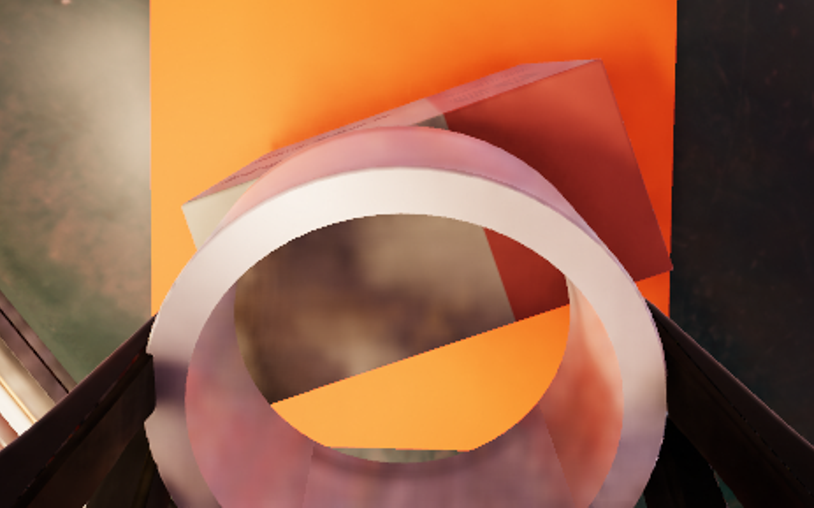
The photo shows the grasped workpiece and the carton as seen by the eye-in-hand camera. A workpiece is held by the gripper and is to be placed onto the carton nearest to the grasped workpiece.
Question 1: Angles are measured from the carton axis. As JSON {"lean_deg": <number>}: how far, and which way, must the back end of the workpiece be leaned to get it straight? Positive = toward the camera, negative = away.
{"lean_deg": 8}

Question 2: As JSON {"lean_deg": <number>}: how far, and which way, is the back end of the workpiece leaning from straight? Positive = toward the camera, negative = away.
{"lean_deg": -8}

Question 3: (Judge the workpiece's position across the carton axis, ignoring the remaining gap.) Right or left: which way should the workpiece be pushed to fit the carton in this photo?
It should be pushed to the right.

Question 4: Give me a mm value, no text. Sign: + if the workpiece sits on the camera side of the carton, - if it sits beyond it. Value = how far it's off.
-14.6

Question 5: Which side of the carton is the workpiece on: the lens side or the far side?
the far side
